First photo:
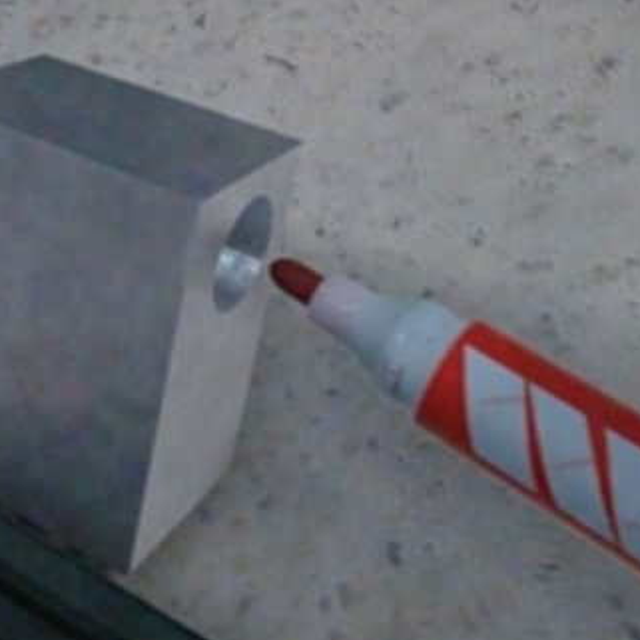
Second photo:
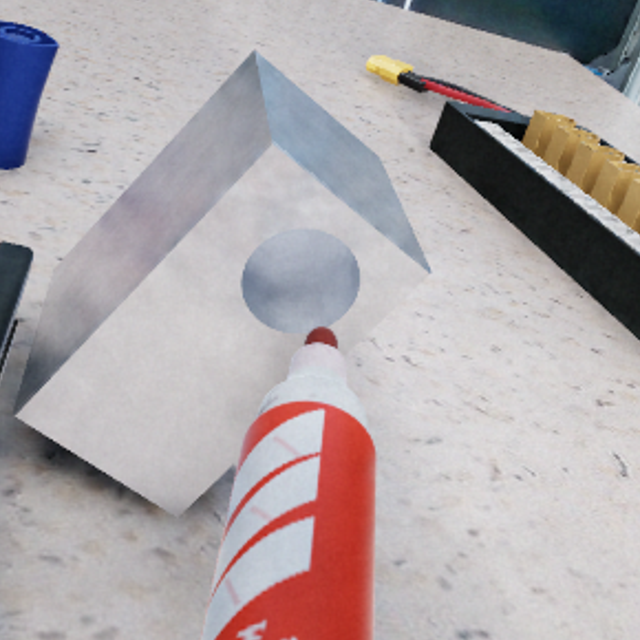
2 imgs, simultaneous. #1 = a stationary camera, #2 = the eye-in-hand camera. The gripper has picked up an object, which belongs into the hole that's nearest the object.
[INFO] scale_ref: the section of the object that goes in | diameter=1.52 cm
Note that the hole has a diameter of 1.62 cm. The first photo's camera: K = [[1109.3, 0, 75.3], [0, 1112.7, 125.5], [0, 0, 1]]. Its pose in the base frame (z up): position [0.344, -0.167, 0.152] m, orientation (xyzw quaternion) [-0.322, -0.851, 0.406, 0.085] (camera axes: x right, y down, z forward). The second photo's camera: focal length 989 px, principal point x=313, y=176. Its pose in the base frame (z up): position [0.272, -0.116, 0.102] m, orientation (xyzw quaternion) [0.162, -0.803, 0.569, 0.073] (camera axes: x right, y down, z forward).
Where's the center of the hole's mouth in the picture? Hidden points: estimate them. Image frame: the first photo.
x=243, y=254

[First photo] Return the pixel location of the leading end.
x=271, y=264

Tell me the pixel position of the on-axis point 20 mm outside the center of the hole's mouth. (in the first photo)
x=392, y=314

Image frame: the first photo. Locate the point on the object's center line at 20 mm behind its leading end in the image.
x=401, y=344

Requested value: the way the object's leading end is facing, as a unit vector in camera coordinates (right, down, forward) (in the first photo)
[-0.72, -0.43, 0.55]

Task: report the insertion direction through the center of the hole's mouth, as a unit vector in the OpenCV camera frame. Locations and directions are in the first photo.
[-0.82, -0.30, 0.49]

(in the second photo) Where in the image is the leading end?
x=322, y=332

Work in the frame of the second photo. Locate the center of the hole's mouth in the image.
x=301, y=282

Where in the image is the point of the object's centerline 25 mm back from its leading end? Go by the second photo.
x=309, y=448

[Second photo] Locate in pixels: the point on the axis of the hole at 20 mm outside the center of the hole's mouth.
x=317, y=365

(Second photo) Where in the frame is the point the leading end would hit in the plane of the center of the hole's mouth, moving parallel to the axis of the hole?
x=321, y=326

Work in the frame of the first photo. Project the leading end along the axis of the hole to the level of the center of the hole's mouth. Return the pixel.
x=261, y=260

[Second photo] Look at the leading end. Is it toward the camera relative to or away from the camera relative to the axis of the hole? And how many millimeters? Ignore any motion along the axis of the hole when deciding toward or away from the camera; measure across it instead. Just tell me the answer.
7.5 mm away

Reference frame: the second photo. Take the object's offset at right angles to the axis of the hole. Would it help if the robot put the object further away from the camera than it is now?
No

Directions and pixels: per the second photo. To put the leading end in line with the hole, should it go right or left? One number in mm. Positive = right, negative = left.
-1.5

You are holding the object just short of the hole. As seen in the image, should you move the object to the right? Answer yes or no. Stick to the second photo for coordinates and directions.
No

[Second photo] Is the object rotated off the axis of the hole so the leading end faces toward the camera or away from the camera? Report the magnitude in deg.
2° away
